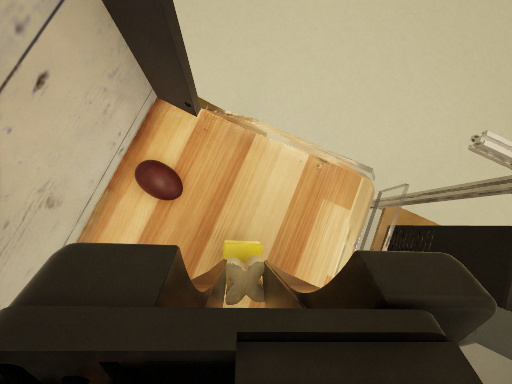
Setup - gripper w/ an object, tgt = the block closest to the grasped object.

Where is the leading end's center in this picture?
[243, 273]
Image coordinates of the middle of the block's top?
[242, 264]
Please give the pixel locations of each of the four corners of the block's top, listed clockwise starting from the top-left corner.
[223, 242], [262, 243], [261, 285], [221, 285]
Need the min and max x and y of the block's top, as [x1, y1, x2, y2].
[221, 242, 262, 285]
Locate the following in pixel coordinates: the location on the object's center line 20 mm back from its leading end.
[245, 280]
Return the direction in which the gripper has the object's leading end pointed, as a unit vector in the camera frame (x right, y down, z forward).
[-0.09, 0.12, 0.99]
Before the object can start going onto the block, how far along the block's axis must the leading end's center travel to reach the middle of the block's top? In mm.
Unclear from nearly end-on: probably 0 to 7 mm. A look from the side would settle it.
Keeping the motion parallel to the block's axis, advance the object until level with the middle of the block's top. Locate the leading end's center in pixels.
[243, 272]
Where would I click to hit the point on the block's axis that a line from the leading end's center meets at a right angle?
[242, 264]
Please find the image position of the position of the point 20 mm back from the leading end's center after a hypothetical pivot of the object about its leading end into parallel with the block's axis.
[245, 280]
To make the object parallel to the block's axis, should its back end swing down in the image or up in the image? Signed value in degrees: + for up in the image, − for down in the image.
1
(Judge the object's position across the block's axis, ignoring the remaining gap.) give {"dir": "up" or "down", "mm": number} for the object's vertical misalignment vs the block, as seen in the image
{"dir": "down", "mm": 5.9}
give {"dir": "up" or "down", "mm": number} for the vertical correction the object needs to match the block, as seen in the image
{"dir": "up", "mm": 5.9}
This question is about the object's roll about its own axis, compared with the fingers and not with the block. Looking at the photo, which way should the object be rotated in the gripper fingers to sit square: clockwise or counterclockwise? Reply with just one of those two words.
clockwise
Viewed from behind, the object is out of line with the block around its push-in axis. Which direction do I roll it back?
Clockwise
